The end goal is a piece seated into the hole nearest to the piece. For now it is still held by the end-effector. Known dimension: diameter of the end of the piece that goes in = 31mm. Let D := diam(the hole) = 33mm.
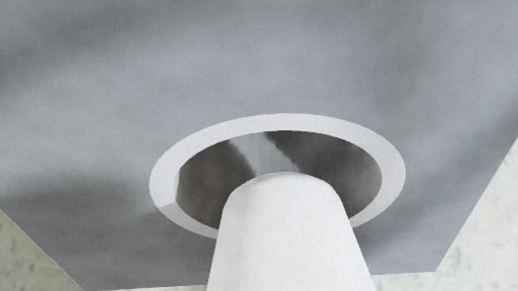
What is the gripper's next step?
It's lined up and straight, so slide it straight in.
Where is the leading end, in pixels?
(280, 192)
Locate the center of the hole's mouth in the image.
(277, 192)
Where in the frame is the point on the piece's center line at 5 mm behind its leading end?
(283, 221)
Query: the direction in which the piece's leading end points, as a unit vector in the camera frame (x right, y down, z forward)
[-0.05, -0.83, 0.55]
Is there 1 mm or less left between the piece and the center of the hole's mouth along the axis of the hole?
yes
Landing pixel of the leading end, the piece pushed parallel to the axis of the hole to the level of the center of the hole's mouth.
(280, 190)
